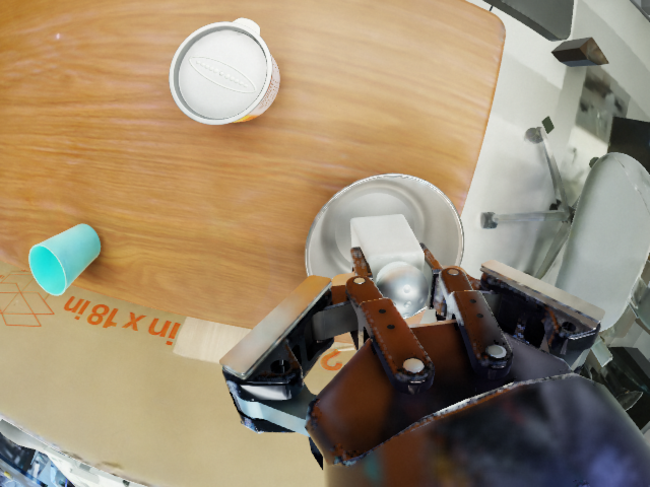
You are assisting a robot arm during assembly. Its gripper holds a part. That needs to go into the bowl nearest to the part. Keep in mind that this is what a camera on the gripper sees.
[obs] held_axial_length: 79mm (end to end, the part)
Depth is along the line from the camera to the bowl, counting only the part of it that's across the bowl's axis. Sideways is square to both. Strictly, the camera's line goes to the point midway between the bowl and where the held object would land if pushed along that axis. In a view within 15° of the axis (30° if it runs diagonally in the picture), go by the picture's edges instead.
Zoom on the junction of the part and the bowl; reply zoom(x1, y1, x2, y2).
zoom(170, 20, 550, 400)
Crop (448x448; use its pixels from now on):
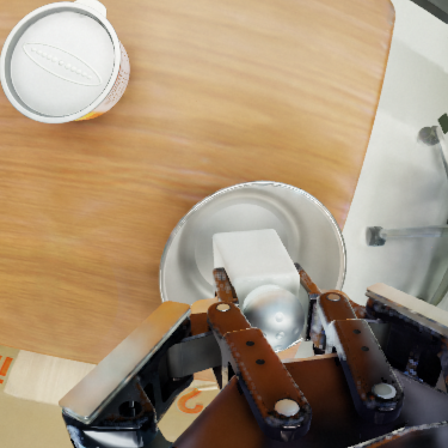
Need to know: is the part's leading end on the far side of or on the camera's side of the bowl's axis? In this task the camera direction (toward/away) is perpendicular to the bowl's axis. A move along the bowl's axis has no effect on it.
Camera's side
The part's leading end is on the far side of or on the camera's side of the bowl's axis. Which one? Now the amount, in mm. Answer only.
Camera's side, 18.6 mm
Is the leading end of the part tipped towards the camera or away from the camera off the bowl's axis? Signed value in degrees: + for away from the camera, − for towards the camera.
2
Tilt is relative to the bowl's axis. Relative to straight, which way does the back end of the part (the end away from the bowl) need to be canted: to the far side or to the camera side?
Far side
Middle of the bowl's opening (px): (258, 279)
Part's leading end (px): (245, 260)
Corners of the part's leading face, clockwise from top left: (211, 233), (275, 227), (275, 286), (215, 291)
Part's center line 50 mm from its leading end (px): (263, 300)
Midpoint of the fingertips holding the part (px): (256, 283)
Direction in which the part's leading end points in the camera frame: [-0.01, -0.36, 0.93]
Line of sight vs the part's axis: 23°
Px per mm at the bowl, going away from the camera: 1.5
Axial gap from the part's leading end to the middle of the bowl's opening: 6.7 mm
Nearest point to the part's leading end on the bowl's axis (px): (260, 284)
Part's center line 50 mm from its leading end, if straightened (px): (267, 303)
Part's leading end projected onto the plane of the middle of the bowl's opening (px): (242, 256)
